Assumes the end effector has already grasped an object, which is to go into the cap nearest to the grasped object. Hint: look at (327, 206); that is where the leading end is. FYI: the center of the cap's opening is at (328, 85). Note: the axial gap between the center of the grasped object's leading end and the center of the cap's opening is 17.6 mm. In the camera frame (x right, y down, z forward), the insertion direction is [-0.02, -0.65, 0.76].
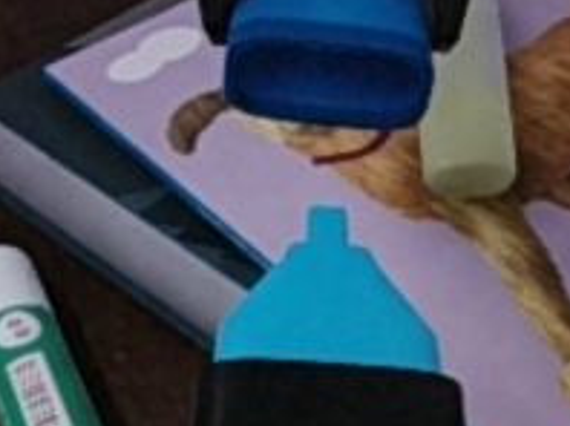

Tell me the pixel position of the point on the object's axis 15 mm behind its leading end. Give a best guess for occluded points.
(327, 312)

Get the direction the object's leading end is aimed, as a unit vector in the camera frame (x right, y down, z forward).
[-0.03, -0.72, 0.69]

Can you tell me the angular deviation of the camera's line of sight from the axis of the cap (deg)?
38

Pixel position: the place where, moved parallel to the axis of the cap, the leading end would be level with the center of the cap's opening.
(327, 112)

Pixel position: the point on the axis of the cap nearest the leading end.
(327, 179)

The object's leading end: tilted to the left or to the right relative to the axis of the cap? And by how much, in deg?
0°

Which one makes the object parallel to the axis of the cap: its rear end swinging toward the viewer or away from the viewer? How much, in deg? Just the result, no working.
6° toward

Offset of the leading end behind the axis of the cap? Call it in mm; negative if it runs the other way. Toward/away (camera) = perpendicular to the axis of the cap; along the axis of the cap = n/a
4.4

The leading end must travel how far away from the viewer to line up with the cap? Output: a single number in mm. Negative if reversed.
-4.4

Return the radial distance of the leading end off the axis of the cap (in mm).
4.4
